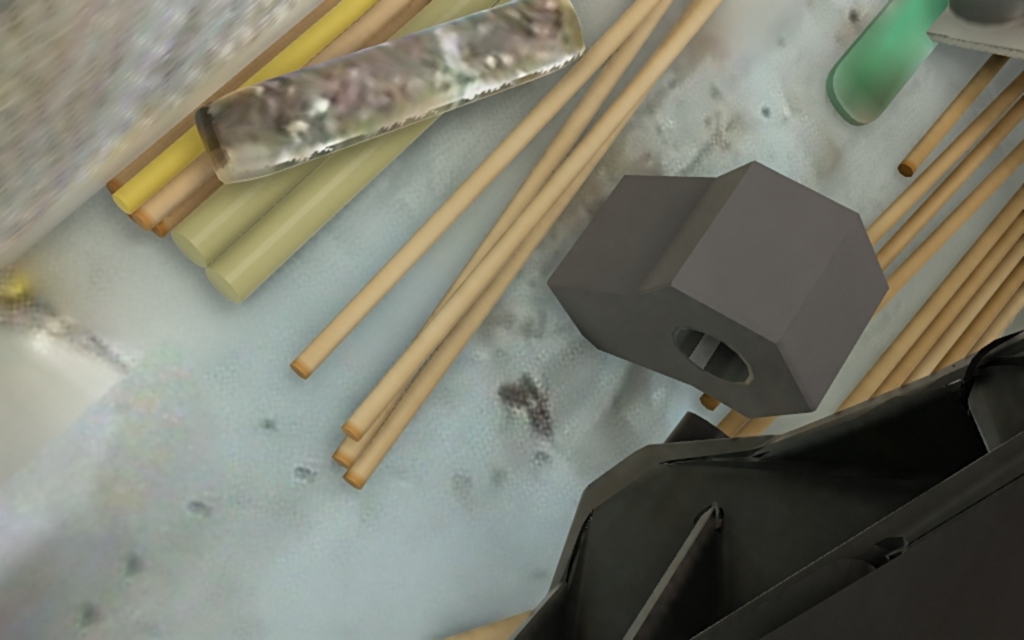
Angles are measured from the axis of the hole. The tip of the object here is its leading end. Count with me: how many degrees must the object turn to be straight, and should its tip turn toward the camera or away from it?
12 degrees, away from the camera.

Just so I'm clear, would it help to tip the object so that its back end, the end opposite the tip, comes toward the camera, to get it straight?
Yes

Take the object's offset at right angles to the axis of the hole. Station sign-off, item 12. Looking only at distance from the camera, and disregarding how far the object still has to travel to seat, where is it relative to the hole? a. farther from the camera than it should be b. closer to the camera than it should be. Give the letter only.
b

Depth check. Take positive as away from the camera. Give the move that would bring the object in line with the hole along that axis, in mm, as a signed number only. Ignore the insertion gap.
+8.6

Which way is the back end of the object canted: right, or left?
It's canted left.

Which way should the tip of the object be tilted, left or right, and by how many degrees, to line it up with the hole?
Left, 5 degrees

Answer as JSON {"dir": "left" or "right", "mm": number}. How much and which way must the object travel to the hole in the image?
{"dir": "left", "mm": 6.6}
